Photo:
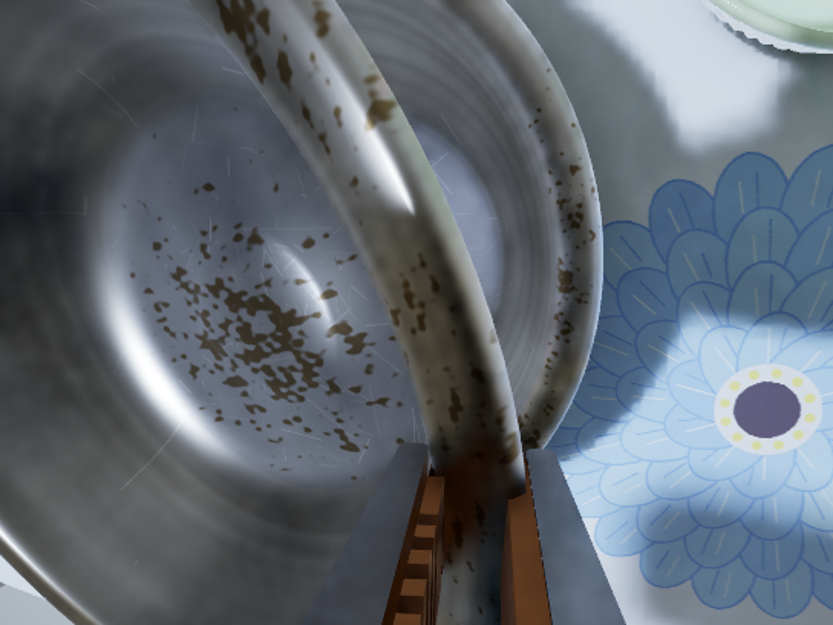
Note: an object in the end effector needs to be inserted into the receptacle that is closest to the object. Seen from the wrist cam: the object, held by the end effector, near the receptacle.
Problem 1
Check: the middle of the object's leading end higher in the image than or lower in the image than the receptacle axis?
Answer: lower
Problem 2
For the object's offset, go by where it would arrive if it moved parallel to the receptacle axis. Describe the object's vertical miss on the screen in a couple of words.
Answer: Too far down
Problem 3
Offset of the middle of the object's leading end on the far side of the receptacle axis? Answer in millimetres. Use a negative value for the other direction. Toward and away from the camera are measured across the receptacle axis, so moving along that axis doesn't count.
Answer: -2.6
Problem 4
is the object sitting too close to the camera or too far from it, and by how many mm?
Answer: too close to the camera, 2.6 mm
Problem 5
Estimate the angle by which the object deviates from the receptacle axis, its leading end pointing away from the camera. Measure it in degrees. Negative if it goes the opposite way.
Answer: -8
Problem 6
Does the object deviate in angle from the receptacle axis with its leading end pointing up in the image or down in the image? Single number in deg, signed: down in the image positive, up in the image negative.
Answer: -8
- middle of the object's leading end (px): (263,318)
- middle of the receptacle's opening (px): (291,272)
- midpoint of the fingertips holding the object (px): (474,496)
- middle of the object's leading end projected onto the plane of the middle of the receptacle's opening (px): (307,307)
